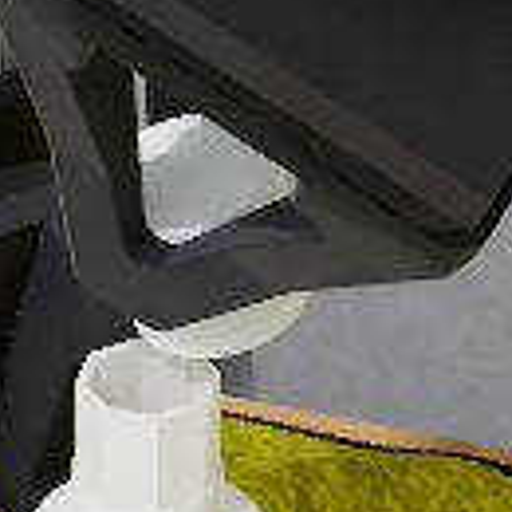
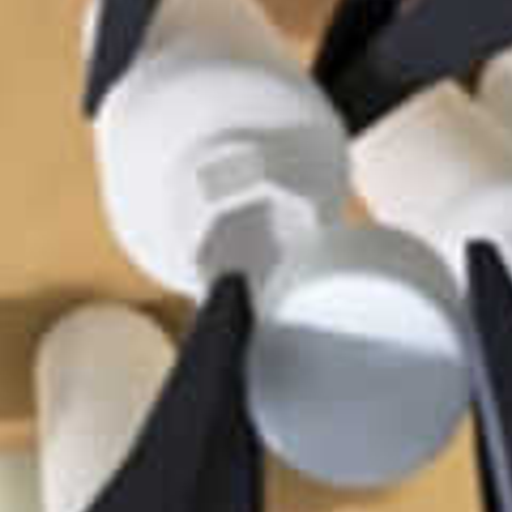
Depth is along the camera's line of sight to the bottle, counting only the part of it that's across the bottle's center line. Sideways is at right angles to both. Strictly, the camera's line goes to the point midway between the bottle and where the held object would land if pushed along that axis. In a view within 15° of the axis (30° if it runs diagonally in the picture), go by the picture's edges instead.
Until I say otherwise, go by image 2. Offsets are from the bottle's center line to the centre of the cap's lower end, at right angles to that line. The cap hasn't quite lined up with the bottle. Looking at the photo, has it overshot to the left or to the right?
It has overshot to the right.

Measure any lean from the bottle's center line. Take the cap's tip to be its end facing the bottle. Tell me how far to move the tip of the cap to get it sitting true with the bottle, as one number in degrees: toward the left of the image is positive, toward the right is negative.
10.5°

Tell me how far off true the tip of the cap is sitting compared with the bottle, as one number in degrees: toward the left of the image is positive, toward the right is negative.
-10.5°

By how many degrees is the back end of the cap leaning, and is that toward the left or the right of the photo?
10.5°, toward the left.

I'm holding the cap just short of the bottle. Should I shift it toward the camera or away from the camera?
I should shift it toward the camera.

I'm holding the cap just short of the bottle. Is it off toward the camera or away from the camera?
It's off away from the camera.

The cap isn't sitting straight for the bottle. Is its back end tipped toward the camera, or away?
Toward

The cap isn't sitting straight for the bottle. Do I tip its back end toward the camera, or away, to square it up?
Away
